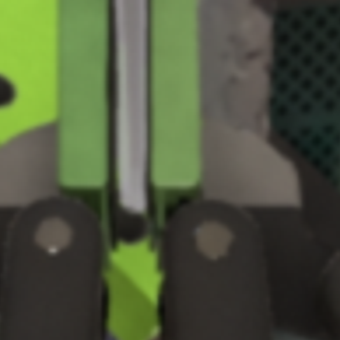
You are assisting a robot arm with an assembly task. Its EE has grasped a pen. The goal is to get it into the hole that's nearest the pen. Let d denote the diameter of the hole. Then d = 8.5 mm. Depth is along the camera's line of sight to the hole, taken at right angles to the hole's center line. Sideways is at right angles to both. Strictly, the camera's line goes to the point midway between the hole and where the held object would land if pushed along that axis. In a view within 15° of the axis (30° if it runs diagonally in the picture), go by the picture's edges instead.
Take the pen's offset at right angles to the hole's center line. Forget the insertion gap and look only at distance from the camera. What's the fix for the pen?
Move it toward the camera.
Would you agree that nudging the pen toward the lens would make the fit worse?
No
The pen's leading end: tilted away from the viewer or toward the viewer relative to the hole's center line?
Away
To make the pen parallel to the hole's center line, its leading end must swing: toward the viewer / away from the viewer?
Toward
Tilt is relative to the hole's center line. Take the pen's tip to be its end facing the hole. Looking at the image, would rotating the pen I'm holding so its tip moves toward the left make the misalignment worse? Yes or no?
No
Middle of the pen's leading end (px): (137, 199)
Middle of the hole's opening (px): (126, 224)
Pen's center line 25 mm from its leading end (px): (135, 148)
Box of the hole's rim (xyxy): [107, 207, 145, 241]
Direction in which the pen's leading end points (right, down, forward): [0.11, 0.40, 0.91]
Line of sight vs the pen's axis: 23°
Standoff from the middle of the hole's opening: 1.3 mm
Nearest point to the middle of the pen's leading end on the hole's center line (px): (128, 221)
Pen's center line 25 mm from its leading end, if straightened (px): (179, 131)
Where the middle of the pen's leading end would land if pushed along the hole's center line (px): (135, 202)
